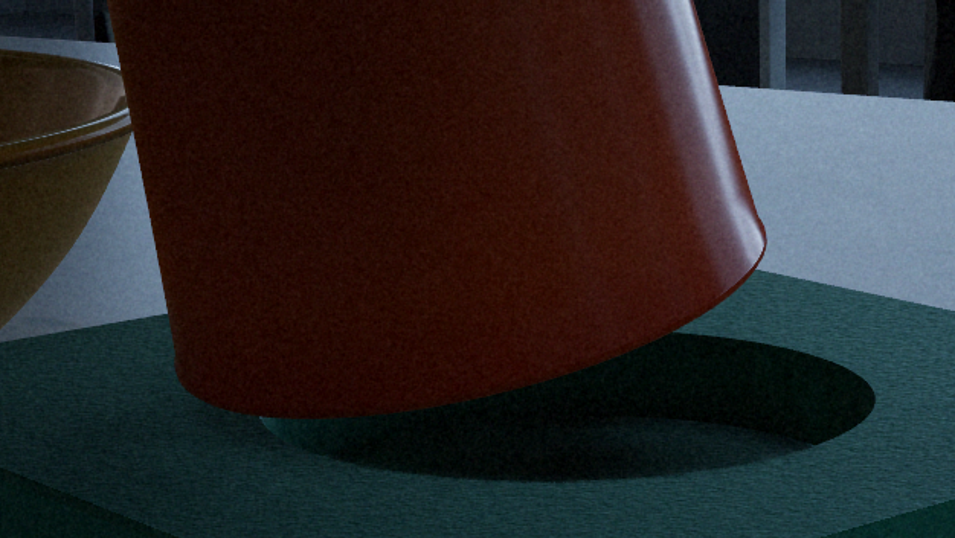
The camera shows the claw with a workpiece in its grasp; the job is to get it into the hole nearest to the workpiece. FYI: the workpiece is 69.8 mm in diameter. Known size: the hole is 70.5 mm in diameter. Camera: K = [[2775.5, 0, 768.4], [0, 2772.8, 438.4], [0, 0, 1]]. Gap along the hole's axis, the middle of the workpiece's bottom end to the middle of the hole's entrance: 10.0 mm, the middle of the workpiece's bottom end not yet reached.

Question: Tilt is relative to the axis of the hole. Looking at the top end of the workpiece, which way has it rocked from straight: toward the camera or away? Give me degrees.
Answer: Toward the camera, 6°

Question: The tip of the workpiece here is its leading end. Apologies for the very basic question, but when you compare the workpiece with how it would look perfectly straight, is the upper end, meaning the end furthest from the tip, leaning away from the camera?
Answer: No

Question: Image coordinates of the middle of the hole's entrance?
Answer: (569, 397)

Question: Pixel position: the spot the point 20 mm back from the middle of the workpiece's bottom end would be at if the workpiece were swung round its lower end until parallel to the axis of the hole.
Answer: (468, 131)

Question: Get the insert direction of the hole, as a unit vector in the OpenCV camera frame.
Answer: [0.00, 0.97, 0.26]

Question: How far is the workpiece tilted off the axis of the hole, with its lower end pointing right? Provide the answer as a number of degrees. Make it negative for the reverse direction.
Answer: 11

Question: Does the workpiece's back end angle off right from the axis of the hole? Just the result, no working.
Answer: no

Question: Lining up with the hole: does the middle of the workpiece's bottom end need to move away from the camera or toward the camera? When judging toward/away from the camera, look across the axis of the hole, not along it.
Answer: toward

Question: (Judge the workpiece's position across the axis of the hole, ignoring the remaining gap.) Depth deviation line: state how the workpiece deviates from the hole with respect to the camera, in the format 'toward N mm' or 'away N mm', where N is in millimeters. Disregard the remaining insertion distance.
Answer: away 6.8 mm

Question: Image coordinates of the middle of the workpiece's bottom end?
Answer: (473, 302)

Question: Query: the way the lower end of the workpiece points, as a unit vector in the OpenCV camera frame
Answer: [0.19, 0.91, 0.36]
